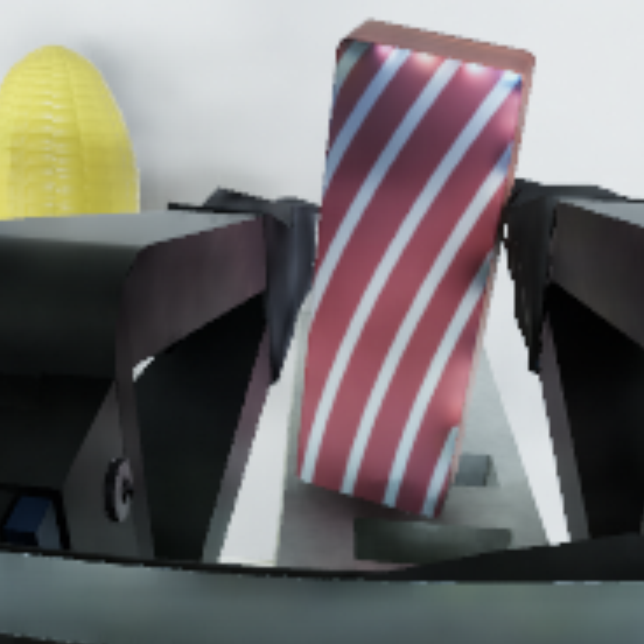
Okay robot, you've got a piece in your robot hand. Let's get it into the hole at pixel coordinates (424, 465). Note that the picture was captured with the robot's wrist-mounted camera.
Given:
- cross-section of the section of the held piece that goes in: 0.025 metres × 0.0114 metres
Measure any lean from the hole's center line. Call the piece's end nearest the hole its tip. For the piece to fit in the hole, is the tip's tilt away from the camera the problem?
Yes

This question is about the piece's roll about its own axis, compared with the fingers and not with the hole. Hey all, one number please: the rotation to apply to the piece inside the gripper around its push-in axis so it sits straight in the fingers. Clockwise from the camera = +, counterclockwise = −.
-14°

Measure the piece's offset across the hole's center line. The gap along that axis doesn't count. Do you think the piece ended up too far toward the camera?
Yes

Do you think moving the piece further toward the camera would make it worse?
Yes

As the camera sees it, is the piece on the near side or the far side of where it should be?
the near side

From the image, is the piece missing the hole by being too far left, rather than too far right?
Yes

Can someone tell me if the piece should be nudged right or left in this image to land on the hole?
It should be nudged right.

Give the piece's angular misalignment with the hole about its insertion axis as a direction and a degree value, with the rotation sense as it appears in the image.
clockwise 17 deg

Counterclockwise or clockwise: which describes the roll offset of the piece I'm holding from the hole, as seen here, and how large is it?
Clockwise, 17°.

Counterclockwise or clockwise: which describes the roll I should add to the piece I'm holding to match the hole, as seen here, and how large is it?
Counterclockwise, 17°.
